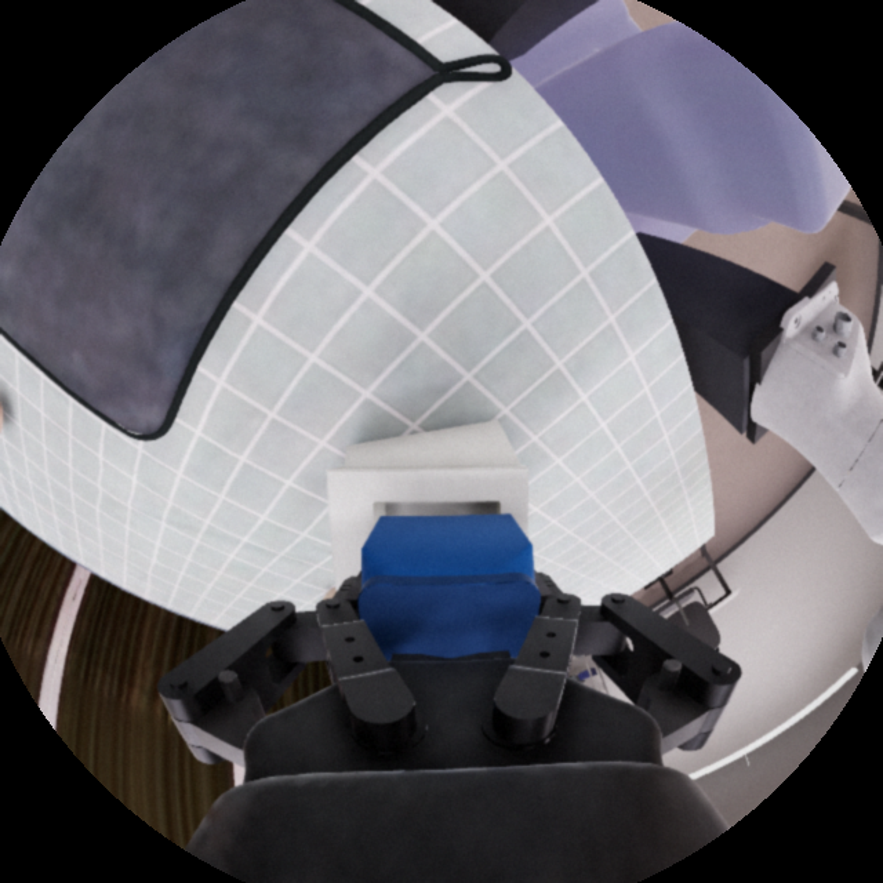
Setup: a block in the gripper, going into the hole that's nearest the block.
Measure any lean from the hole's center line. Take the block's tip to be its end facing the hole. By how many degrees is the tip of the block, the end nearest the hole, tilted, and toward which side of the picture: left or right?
6° to the left

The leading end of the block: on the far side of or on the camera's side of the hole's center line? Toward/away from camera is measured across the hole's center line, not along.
far side

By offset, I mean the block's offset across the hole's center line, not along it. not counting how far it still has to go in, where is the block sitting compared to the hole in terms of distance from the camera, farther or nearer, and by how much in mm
farther, 1 mm

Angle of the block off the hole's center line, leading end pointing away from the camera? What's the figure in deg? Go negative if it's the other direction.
-4

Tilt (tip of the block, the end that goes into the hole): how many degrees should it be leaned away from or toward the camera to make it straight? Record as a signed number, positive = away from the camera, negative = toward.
4°

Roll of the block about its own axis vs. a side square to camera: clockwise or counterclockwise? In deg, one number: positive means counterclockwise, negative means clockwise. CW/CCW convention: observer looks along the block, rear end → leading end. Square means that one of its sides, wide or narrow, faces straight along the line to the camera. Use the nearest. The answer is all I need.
-1

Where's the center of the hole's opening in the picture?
(437,562)

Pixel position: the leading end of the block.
(446,574)

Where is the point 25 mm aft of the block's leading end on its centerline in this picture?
(447,601)

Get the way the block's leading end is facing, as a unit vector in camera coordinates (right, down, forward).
[0.00, -0.08, 1.00]

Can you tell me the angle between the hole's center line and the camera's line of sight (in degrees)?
21

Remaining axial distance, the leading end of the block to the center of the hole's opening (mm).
10 mm

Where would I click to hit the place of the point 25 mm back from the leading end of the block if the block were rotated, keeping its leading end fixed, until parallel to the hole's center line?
(442,597)

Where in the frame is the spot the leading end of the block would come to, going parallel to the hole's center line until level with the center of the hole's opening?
(447,567)
